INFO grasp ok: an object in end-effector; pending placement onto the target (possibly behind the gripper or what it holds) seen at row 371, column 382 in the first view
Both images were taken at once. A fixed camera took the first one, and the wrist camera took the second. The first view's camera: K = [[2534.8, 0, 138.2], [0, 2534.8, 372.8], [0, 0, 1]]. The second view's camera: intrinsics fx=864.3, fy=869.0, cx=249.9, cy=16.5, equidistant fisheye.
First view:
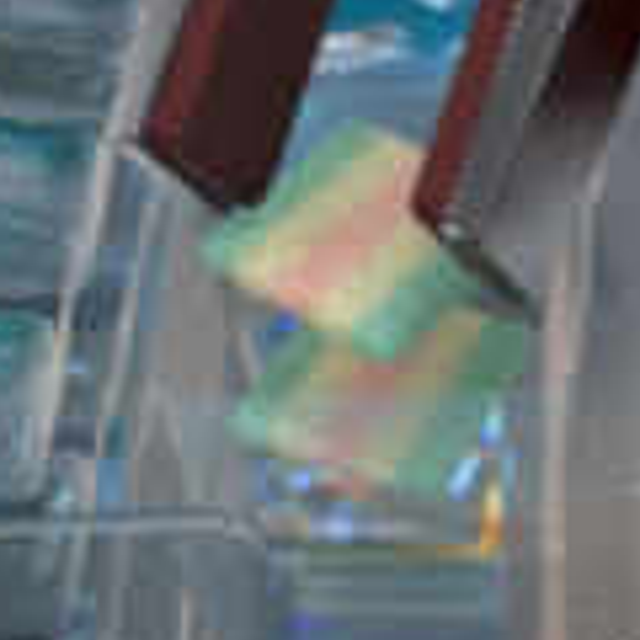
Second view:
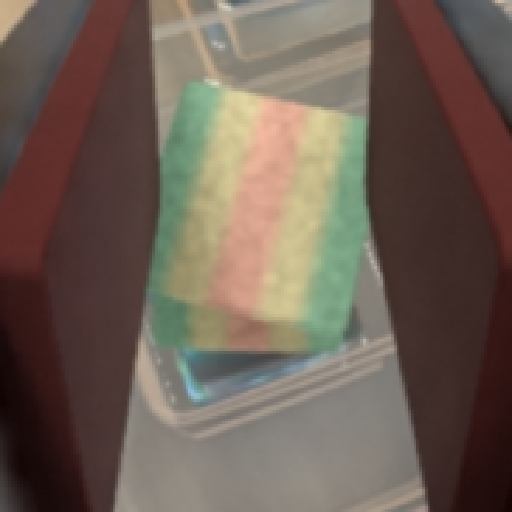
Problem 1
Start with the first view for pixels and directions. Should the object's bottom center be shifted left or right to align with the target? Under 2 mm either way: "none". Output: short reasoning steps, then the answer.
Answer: Bottom at (370, 248), target at (382, 371)
Gap along the axis ≈ 14.5 mm
Pushed straight on, it lands at (382, 369)
Its miss has a component of 0.3 px right
Scale that way ≈ 11.19 px/mm
Offset = 0.3 / 11.19 = 0.0 mm
=> none
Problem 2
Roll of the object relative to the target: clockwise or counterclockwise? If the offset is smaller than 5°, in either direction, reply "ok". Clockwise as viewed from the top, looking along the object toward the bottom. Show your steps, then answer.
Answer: Across its bottom, its midline runs from (278, 199) to (468, 300)
Matched to the target, that would run from (263, 215) to (482, 283)
So it's rolled about 13° clockwise
=> clockwise
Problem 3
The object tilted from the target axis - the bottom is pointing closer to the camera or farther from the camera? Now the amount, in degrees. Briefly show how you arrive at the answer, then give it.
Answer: Bottom at (370, 248)
10 mm back along its center line: (369, 161)
If it were straight, that would be at (362, 159)
The difference has a component of 2.6 px closer to the camera
At about 7.7 px/mm, that's 2.6 / 7.7 = 0.3 mm
Its top leans asin(0.3 / 10) = 2° that way, so its bottom points farther from the camera
=> 2° farther
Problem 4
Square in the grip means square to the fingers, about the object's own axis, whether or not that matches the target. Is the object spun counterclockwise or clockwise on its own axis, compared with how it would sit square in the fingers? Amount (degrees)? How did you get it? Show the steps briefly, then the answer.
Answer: Across its bottom, its midline runs from (278, 199) to (468, 300)
Square in the fingers, that would run from (262, 217) to (483, 281)
So it's rolled about 15° clockwise
=> 15° clockwise
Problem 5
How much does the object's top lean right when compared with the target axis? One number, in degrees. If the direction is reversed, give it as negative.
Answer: 3
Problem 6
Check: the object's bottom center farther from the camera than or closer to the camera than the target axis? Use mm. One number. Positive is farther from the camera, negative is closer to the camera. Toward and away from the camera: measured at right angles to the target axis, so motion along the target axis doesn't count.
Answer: 0.2
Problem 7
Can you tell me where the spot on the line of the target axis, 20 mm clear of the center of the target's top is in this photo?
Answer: (366, 202)
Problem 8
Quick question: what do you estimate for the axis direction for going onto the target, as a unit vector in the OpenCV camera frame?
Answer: [0.13, 0.71, 0.69]
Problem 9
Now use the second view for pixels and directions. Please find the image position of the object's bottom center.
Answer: (260, 209)
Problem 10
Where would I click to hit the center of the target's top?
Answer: (249, 252)
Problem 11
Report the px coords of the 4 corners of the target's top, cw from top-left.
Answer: (161, 159), (340, 166), (345, 349), (150, 344)
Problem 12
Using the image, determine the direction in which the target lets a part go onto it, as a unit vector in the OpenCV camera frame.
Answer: [-0.06, 0.55, 0.83]
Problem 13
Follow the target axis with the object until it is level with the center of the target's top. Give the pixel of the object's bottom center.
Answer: (250, 254)
